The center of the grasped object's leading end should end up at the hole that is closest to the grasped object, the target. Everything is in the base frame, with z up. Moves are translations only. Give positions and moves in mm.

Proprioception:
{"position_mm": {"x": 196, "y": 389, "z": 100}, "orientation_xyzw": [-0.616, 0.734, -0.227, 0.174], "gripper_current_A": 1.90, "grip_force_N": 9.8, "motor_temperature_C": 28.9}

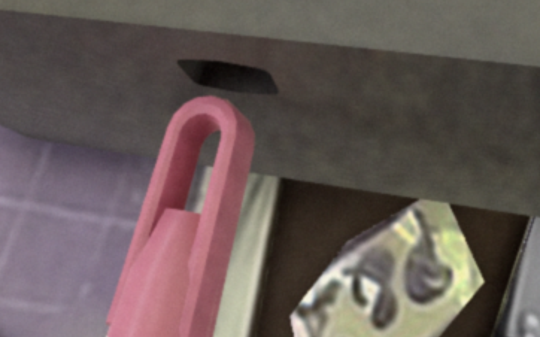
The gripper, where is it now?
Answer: {"x": 196, "y": 389, "z": 100}
